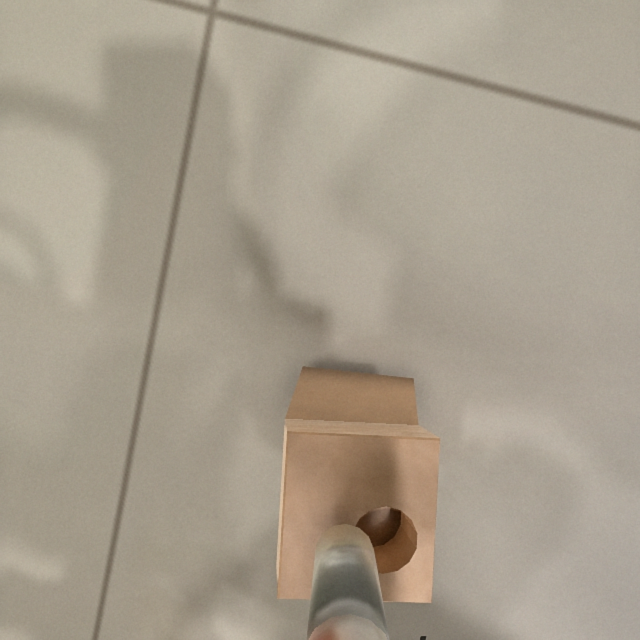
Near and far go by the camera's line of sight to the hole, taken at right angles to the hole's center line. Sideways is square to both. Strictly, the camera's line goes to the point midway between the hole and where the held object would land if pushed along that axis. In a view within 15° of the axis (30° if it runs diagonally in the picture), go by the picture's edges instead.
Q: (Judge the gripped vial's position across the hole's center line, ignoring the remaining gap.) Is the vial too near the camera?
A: Yes
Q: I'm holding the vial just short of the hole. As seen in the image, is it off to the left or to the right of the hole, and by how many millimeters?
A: To the left, 10.8 mm
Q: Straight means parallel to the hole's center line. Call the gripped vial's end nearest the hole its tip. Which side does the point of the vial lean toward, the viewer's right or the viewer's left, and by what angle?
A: The viewer's right, 5°
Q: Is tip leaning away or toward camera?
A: away
